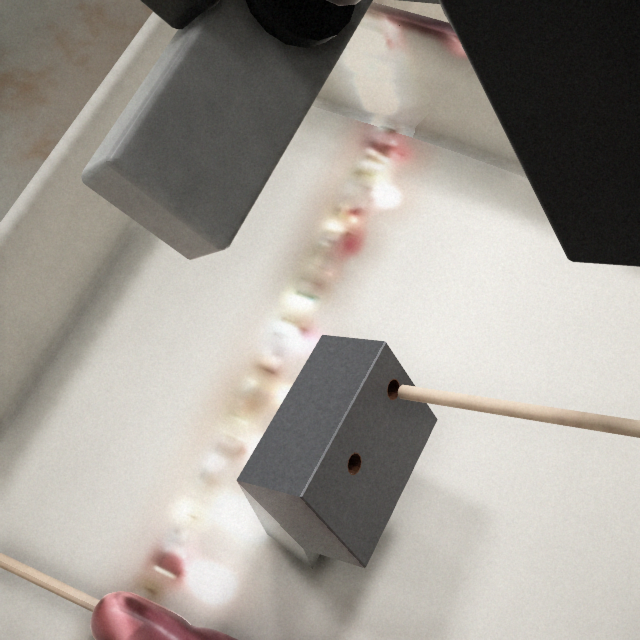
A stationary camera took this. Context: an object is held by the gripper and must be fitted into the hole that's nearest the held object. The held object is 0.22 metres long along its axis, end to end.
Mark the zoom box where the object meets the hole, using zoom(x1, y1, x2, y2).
zoom(380, 330, 480, 430)
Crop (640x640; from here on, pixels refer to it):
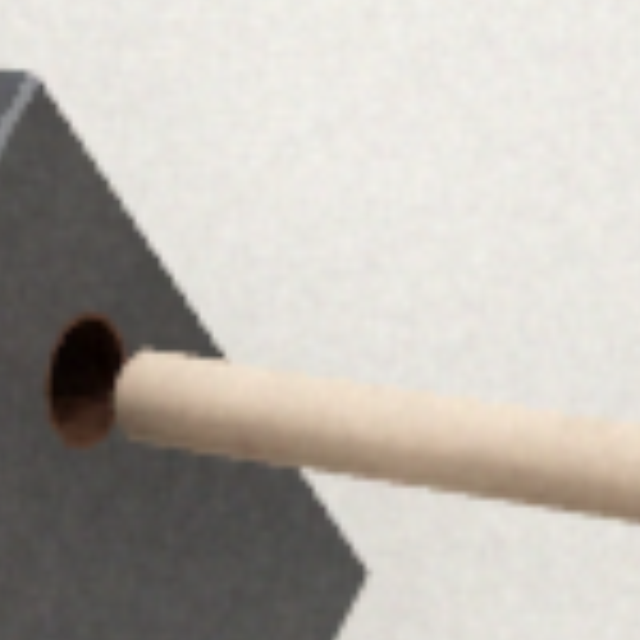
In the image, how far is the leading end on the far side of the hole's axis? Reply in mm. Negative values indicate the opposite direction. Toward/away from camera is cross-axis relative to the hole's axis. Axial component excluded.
2.2
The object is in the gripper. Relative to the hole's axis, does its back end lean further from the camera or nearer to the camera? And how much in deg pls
1 deg further
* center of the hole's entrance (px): [86, 380]
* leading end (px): [134, 394]
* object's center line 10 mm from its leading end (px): [324, 425]
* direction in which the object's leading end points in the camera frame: [-0.76, -0.08, 0.64]
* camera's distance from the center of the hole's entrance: 25.5 cm
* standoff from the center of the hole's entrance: 1.1 mm
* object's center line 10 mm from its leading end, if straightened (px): [324, 422]
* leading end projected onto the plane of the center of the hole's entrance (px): [113, 391]
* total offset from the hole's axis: 2.2 mm
